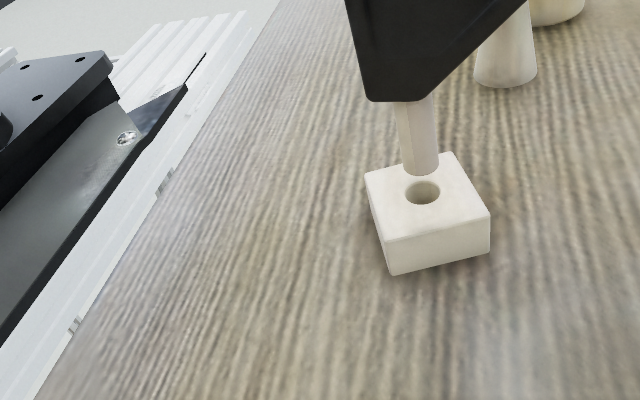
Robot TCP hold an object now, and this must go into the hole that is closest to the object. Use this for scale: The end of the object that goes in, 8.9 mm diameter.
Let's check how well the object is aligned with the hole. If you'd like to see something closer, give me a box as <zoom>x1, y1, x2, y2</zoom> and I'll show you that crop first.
<zoom>330, 70, 550, 290</zoom>
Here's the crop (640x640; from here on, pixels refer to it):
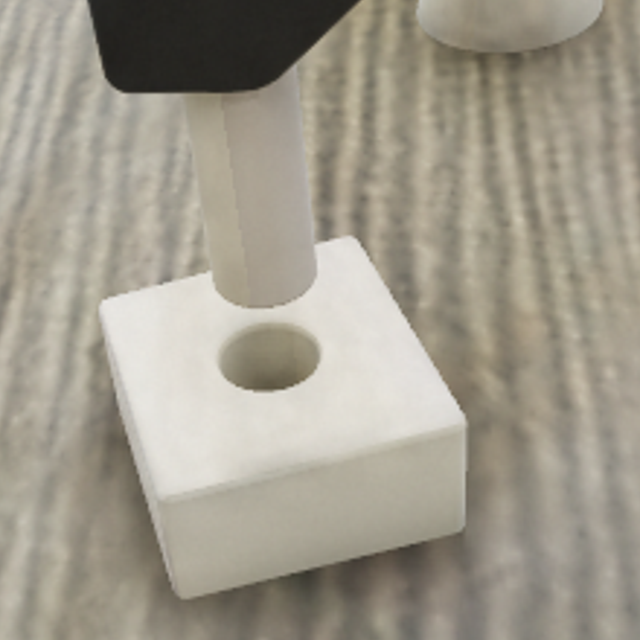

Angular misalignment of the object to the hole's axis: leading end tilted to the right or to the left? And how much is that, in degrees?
1° right

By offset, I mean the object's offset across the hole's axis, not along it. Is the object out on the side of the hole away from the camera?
No

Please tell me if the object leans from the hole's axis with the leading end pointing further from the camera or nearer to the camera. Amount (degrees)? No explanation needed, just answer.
1° nearer
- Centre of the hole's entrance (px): (268, 353)
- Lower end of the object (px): (265, 279)
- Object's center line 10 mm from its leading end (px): (253, 182)
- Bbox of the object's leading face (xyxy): [213, 248, 318, 312]
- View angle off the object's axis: 52°
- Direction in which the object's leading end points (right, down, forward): [0.23, 0.74, 0.63]
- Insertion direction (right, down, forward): [0.22, 0.73, 0.65]

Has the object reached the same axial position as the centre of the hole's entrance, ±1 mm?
No
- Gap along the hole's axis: 16.4 mm
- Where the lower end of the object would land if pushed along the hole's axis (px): (279, 416)
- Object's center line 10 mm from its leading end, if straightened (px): (255, 184)
